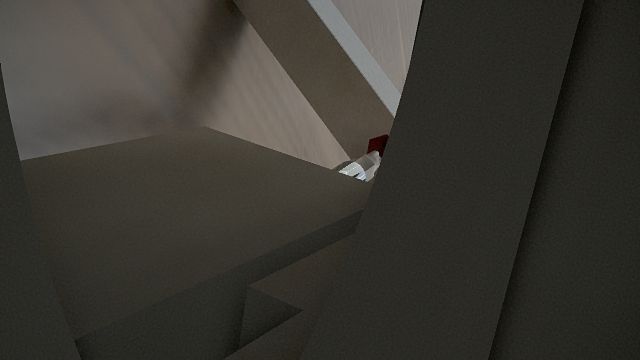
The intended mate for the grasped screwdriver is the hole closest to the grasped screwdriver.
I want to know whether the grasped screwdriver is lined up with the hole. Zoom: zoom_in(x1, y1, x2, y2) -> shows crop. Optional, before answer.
zoom_in(350, 90, 450, 190)
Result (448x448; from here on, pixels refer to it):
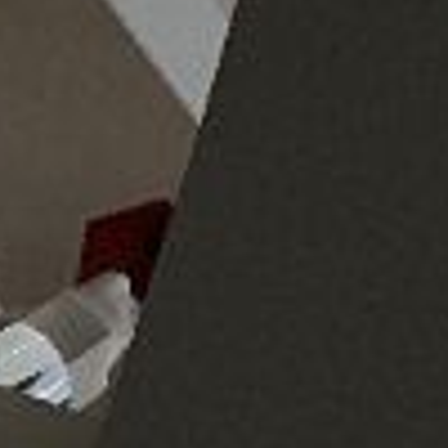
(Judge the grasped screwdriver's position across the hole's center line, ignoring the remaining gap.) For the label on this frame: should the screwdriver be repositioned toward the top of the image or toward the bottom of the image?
Bottom
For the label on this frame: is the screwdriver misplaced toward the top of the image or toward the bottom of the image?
Top
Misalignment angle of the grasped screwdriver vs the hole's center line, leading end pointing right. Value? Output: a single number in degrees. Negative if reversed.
1
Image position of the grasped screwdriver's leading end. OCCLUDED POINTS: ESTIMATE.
(123, 301)
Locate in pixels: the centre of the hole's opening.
(149, 278)
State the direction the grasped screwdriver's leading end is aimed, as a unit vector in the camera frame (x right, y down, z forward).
[0.36, -0.24, 0.90]
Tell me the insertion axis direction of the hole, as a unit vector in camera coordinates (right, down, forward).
[0.35, -0.25, 0.91]
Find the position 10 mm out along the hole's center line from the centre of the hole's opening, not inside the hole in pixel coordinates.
(108, 310)
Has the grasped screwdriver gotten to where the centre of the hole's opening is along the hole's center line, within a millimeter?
No
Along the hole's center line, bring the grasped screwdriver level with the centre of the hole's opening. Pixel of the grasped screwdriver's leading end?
(169, 264)
